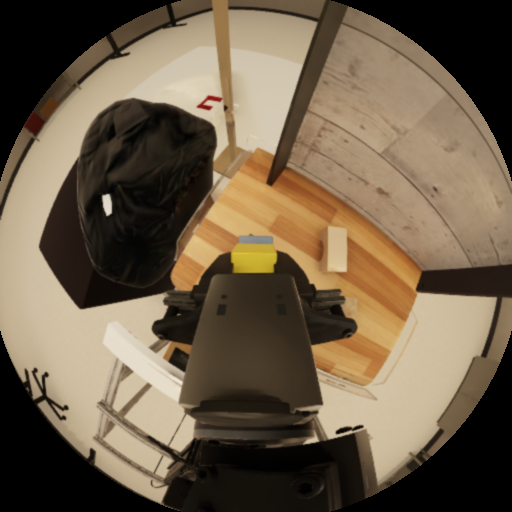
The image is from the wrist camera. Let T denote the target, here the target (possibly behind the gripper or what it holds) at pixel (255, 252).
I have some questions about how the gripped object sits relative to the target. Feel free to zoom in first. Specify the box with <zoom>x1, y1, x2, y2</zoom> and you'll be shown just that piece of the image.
<zoom>190, 200, 290, 300</zoom>
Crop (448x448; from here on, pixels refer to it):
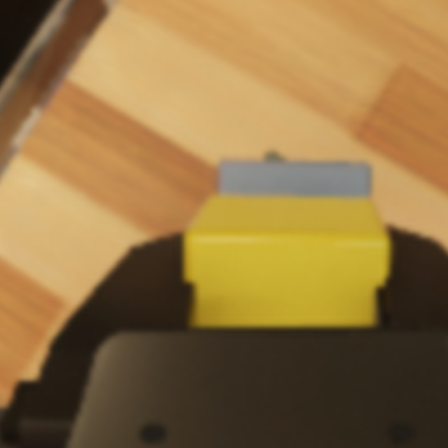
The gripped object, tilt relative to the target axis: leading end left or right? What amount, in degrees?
right, 3 degrees
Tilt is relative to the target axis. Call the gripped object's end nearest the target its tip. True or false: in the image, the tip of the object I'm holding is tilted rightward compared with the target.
True
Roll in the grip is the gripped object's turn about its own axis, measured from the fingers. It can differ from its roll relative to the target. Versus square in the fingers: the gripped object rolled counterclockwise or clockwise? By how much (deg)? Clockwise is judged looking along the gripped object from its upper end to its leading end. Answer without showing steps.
clockwise, 2 degrees
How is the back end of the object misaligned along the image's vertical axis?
Tilted down
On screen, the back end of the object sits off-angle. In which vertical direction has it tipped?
Down
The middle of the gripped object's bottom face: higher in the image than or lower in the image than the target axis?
lower
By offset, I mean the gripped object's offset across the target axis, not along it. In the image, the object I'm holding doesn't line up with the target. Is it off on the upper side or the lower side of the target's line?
lower
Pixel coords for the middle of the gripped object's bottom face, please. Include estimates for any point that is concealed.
(289, 277)
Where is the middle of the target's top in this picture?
(293, 236)
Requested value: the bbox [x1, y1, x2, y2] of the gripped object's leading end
[207, 193, 375, 358]
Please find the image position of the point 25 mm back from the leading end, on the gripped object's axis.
(283, 324)
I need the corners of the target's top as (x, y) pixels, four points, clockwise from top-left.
(217, 157), (372, 161), (371, 316), (212, 313)
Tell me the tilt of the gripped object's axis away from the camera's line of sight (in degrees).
16 degrees
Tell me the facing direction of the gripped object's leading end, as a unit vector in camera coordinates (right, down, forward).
[0.03, -0.24, 0.97]
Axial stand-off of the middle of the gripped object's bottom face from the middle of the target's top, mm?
Hard to tell when looking along the axis: about 5 to 21 mm. A look from the side would settle it.
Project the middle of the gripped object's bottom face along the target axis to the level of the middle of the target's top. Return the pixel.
(288, 280)
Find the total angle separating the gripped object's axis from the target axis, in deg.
20 degrees
